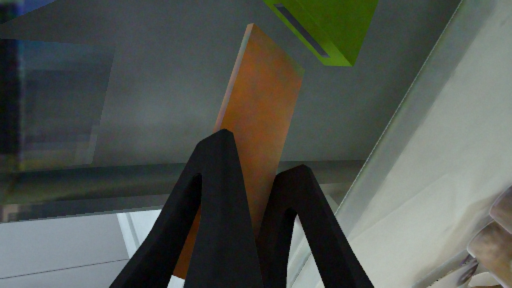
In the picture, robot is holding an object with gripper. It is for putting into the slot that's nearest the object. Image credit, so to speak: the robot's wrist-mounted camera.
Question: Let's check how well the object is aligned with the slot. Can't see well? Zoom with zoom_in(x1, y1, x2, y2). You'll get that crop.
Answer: zoom_in(140, 10, 400, 270)
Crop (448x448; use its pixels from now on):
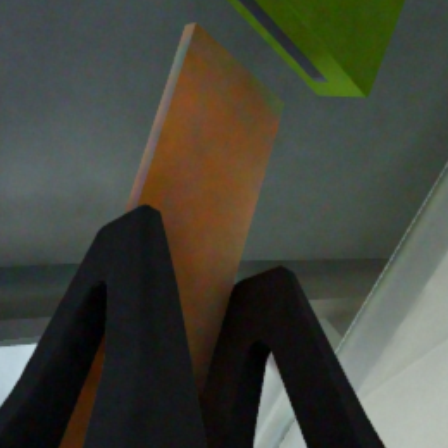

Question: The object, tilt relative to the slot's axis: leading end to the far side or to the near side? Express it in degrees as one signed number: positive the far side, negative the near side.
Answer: 6

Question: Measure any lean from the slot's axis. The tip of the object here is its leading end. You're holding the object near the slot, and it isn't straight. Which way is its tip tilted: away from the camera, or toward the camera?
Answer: away

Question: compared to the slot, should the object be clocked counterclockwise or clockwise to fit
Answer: clockwise

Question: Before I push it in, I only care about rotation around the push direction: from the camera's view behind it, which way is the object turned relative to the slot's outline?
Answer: Counterclockwise

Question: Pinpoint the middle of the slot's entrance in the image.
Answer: [282, 39]

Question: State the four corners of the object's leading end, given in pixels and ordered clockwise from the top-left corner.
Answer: [185, 24], [196, 22], [285, 102], [274, 103]

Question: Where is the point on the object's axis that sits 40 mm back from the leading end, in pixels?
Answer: [186, 238]

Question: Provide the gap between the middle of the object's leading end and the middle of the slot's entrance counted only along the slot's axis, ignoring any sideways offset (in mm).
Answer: 10.6 mm

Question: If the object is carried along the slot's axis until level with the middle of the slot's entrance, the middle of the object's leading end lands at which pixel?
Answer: [256, 23]

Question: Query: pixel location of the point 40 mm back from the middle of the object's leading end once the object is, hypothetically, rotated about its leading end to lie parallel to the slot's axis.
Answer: [168, 235]
